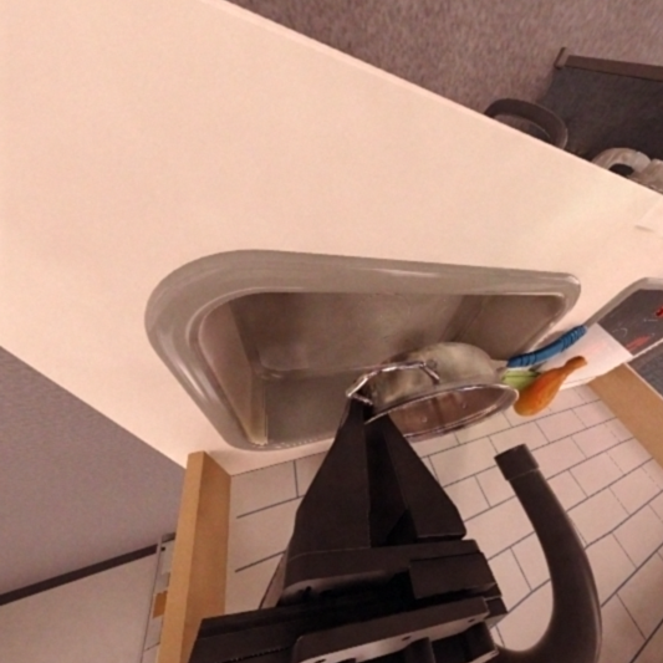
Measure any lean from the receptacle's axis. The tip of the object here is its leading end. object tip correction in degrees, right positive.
-8

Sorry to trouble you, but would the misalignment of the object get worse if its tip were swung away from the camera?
No

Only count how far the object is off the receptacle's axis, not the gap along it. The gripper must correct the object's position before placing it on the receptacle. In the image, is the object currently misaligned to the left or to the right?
To the right

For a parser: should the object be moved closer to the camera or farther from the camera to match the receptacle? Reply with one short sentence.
It should be moved farther from the camera.

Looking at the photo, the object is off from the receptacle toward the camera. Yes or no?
Yes

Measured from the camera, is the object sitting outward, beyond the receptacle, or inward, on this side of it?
Inward
